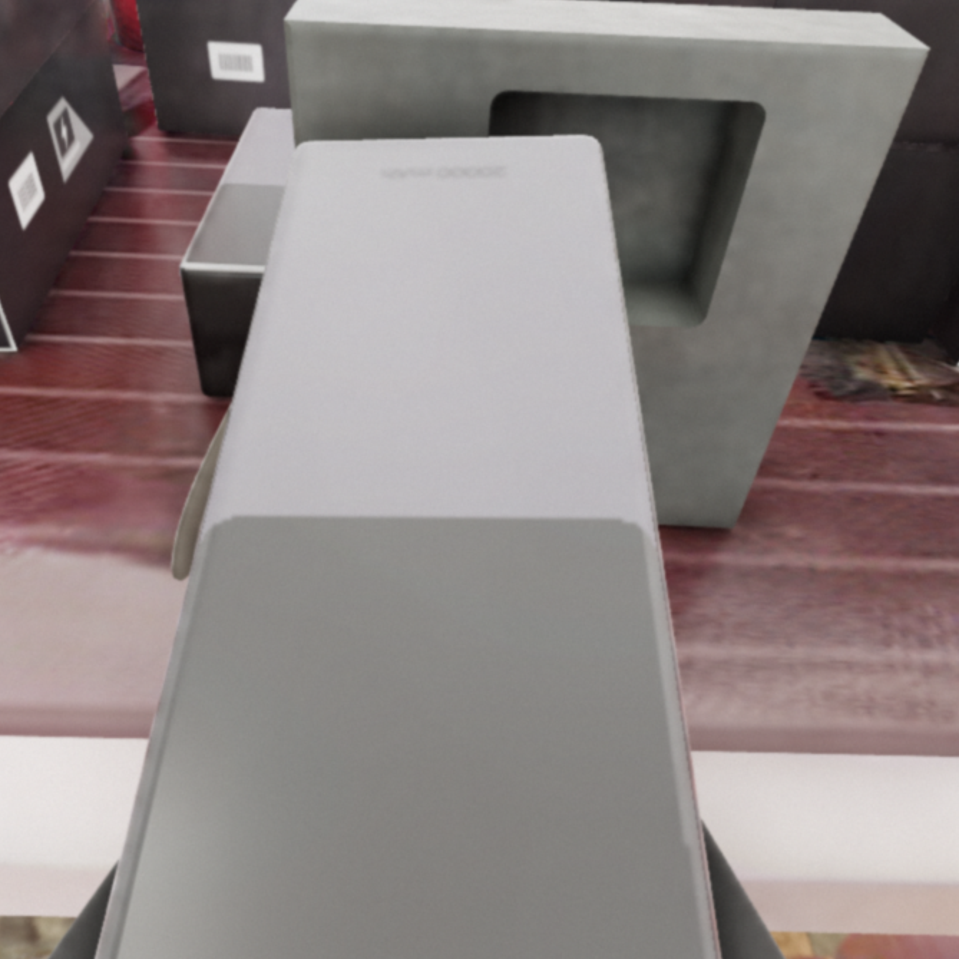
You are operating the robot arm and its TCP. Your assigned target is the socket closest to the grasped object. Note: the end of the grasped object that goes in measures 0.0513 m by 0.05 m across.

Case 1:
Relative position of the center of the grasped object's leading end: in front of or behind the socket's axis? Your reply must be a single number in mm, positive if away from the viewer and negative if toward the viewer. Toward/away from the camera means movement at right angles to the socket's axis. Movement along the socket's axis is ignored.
-8.8
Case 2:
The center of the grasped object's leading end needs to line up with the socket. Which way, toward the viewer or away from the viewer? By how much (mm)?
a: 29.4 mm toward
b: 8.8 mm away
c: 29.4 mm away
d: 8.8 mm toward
b
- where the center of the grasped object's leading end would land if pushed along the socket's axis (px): (453, 202)
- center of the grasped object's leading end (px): (450, 248)
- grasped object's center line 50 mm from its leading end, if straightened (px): (440, 420)
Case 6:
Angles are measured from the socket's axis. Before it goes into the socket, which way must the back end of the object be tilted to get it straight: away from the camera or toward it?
The back end must be tilted 12° toward the camera.
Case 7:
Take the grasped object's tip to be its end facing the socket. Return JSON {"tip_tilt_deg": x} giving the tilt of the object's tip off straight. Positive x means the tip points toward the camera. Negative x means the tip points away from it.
{"tip_tilt_deg": 12}
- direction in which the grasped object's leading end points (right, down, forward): [0.04, -0.80, 0.60]
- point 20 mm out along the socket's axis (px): (620, 269)
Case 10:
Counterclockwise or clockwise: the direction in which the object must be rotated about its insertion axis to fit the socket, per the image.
clockwise
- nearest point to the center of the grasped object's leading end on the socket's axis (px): (619, 268)
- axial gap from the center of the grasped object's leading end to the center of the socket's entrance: 19.5 mm
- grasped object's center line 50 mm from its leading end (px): (442, 467)
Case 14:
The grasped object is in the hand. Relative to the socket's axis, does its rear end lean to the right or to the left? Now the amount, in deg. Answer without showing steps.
left, 2°
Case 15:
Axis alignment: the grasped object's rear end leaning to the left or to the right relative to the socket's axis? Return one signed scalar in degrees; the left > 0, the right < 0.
2
